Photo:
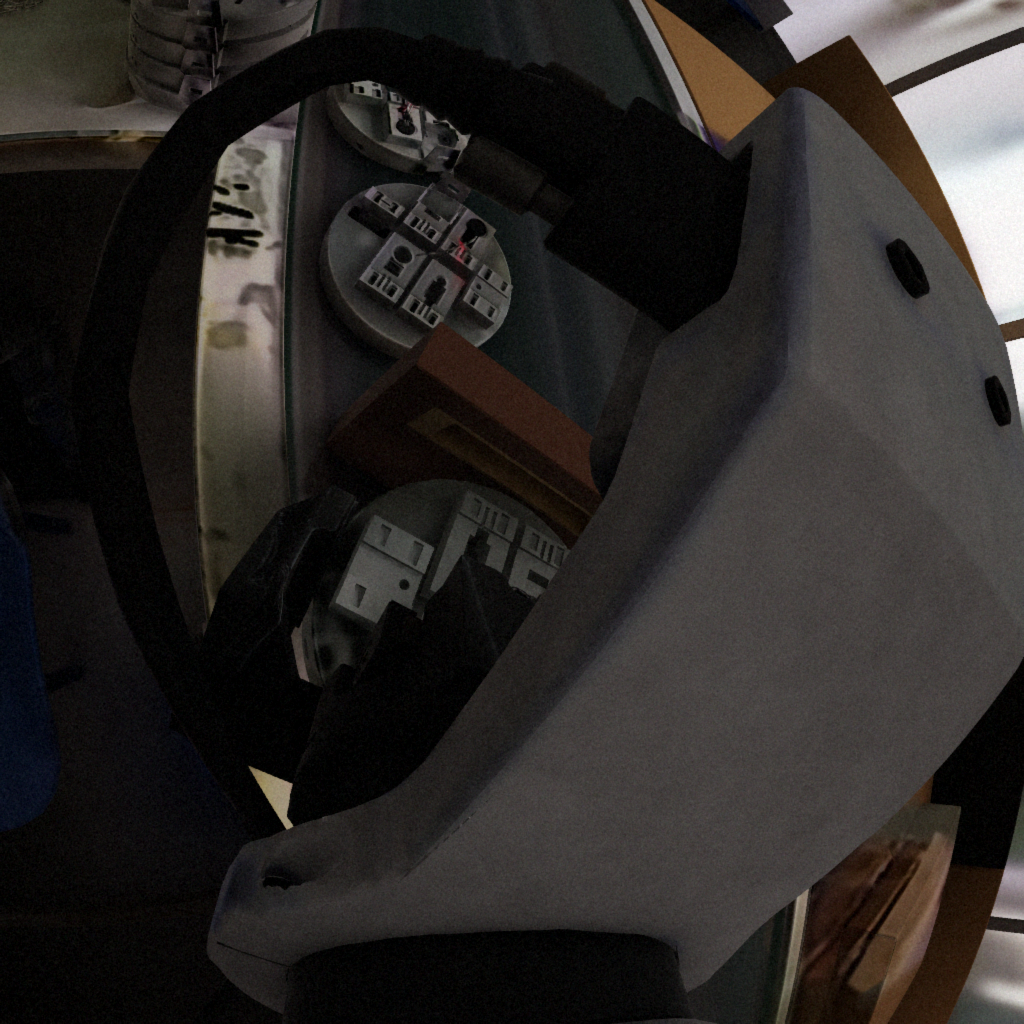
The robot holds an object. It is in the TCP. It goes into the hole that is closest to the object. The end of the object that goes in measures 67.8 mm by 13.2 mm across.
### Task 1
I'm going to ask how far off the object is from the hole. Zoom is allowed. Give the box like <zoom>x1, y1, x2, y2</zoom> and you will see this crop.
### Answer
<zoom>370, 360, 680, 670</zoom>
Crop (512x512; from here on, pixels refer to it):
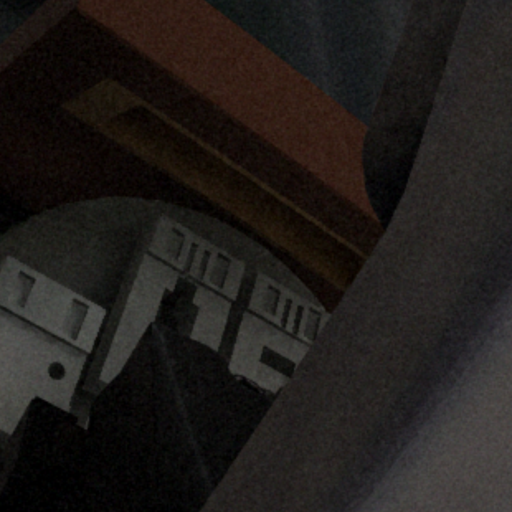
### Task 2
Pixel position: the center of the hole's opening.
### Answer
[253, 205]
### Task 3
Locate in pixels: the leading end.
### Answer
[228, 243]
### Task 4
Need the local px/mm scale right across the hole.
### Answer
4.7
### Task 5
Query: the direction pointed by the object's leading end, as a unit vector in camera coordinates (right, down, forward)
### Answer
[0.24, -0.79, 0.57]
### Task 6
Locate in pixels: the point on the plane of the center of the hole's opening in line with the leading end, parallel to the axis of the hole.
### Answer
[234, 227]
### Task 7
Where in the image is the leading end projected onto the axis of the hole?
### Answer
[246, 222]
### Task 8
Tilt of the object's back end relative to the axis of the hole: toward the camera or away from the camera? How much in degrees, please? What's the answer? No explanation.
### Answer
toward, 14 degrees
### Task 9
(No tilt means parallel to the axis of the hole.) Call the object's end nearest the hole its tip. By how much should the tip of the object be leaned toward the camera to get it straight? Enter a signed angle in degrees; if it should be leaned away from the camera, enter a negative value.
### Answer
14°
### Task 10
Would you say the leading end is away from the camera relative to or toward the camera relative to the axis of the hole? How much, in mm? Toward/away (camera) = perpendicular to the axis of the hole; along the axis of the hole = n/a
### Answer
away, 15 mm
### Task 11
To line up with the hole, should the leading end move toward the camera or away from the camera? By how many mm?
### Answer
toward, 15 mm
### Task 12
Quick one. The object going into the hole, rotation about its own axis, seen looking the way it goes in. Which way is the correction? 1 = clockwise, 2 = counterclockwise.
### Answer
1
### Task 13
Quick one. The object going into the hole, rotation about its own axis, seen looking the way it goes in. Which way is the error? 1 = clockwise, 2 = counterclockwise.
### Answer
2
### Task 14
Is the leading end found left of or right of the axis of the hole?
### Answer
left
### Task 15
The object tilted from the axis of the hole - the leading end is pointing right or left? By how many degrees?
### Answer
left, 4 degrees
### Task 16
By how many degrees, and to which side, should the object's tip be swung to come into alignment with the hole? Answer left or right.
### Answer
4 degrees, right
